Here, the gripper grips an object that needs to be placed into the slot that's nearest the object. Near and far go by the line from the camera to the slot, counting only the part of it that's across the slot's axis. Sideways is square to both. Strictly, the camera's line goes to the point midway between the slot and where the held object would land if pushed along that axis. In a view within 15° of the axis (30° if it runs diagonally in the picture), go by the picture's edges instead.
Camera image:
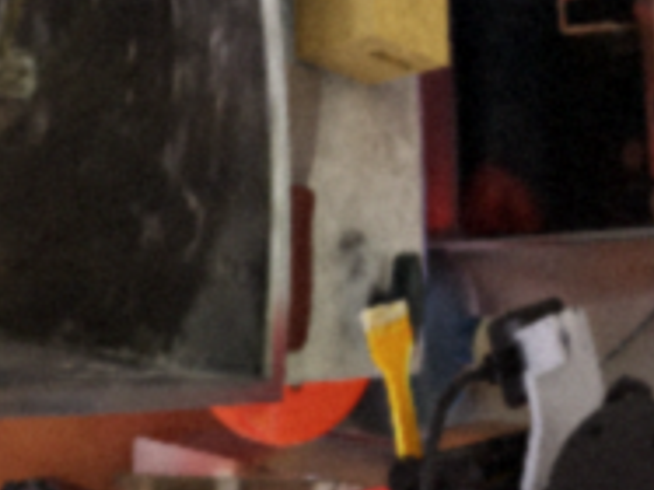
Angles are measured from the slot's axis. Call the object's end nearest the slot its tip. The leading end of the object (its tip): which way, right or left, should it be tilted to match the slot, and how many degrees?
Right, 21°
